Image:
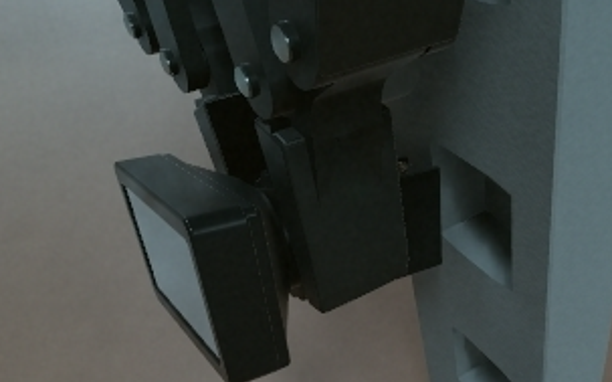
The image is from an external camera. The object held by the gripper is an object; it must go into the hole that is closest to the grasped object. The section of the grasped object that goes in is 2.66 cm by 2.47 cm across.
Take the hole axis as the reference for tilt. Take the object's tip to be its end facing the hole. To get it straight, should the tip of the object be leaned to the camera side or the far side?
Lean it 10° to the camera side.
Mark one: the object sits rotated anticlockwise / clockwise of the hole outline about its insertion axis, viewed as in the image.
anticlockwise
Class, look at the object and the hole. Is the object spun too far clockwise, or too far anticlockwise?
anticlockwise
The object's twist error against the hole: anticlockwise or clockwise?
The twist error is anticlockwise.
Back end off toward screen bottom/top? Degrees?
Toward screen top, 9°
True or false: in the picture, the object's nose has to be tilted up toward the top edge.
True
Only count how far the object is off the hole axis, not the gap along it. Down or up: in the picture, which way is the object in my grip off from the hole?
up
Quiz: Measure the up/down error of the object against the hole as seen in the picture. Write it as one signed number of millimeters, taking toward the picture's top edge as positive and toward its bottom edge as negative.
+9.1 mm
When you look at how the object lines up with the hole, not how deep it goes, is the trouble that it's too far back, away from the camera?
Yes
